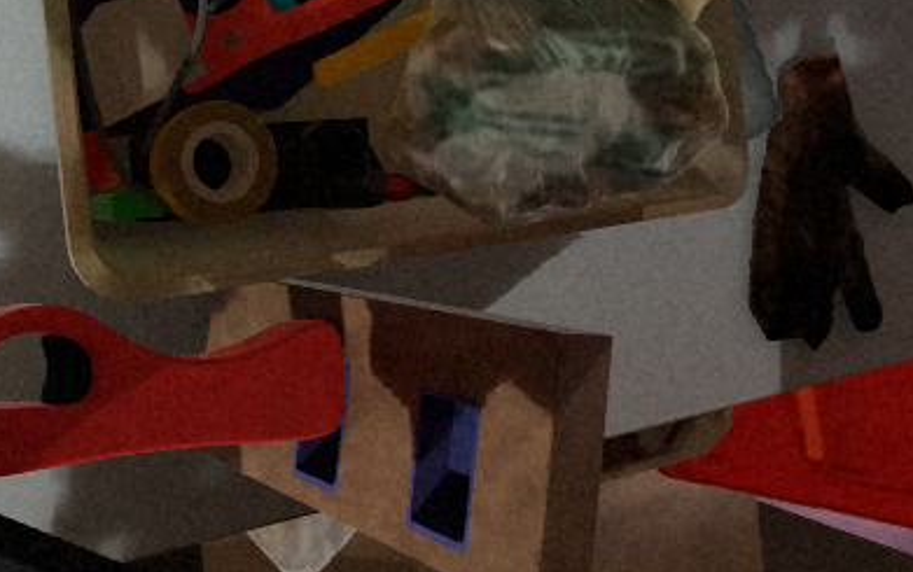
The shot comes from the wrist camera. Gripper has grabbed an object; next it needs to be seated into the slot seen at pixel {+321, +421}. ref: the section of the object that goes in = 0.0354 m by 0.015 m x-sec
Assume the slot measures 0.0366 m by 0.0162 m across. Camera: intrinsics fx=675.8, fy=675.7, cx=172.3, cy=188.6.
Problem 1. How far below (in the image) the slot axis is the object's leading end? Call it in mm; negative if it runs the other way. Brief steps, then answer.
Leading end at (327, 374), slot at (321, 421)
Gap along the axis ≈ 0.2 mm
Pushed straight in, it lands at (328, 374)
Its miss has a component of 45.9 px up in the image
Scale that way ≈ 3.17 px/mm
Offset = 45.9 / 3.17 = 14.5 mm
Answer: -14.5
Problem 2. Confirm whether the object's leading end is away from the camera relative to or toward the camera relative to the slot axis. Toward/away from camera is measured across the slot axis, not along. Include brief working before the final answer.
Leading end at (327, 374), slot at (321, 421)
Gap along the axis ≈ 0.2 mm
Pushed straight in, it lands at (328, 374)
Its miss has a component of 13.1 px toward the camera
Scale that way ≈ 2.44 px/mm
Offset = 13.1 / 2.44 = 5.4 mm
Answer: toward
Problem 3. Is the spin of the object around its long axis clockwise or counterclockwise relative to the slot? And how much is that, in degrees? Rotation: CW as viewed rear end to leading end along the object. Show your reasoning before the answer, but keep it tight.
Across its leading end, its midline runs from (327, 342) to (328, 407)
Matched to the slot, that would run from (331, 343) to (324, 406)
So it's rolled about 10° counterclockwise
Answer: counterclockwise, 10 deg
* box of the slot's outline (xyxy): [295, 360, 348, 486]
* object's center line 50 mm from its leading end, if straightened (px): (220, 378)
